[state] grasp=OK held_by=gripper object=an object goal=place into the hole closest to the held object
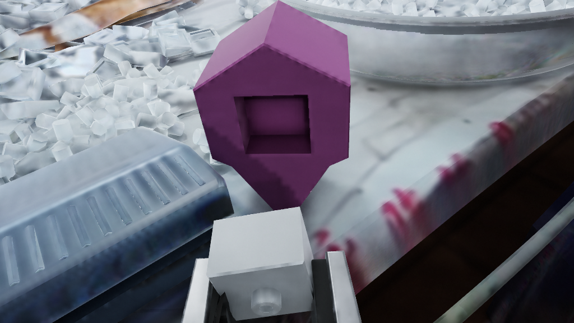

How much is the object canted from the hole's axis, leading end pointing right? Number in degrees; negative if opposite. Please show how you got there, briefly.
Leading end at [266, 238]
10 mm back along its center line: [266, 279]
If it were straight, that would be at [259, 279]
The difference has a component of 6.5 px right
At about 5.06 px/mm, that's 6.5 / 5.06 = 1.3 mm
Its tail end leans asin(1.3 / 10) = 7° that way, so its leading end points left
So: -7
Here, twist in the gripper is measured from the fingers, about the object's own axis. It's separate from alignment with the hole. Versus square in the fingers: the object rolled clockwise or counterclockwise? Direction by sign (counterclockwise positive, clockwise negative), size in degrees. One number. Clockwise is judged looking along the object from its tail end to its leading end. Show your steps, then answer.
Across its leading end, its midline runs from [227, 244] to [306, 232]
Square in the fingers, that would run from [225, 240] to [307, 236]
So it's rolled about 10° counterclockwise
So: 10
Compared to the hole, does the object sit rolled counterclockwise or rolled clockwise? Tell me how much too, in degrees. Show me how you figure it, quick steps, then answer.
Across its leading end, its midline runs from [227, 244] to [306, 232]
Matched to the hole, that would run from [226, 241] to [307, 235]
So it's rolled about 6° counterclockwise
So: counterclockwise, 6°
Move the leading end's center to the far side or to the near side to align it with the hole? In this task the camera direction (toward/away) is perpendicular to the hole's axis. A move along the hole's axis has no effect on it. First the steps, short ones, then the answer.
Leading end at [266, 238], hole at [274, 126]
Gap along the axis ≈ 36.0 mm
Pushed straight in, it lands at [283, 138]
Its miss has a component of 10.1 px to the far side
Scale that way ≈ 2.79 px/mm
Offset = 10.1 / 2.79 = 3.6 mm
So: near side
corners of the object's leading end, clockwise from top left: [214, 219], [299, 205], [313, 255], [238, 266]
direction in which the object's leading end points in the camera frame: [-0.04, -0.66, 0.75]
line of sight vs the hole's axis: 36°
